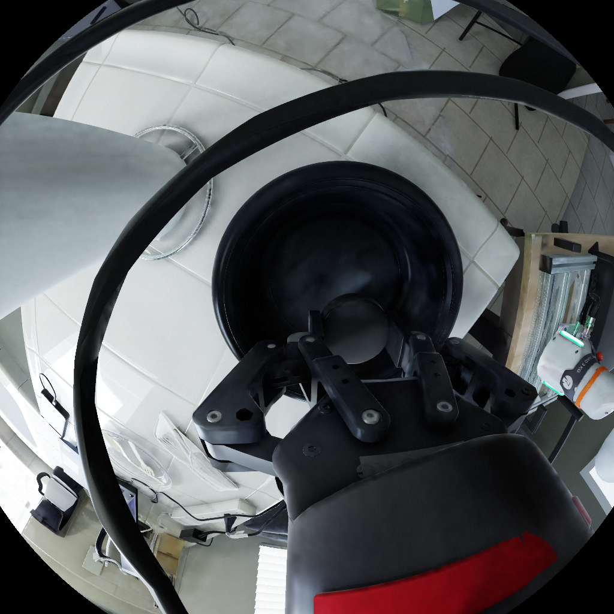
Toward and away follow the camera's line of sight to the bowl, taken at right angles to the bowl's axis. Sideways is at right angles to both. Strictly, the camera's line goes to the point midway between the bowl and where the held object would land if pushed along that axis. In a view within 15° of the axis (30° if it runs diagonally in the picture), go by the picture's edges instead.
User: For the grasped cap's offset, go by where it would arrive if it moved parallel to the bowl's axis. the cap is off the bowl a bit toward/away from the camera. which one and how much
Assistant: away, 15.3 mm
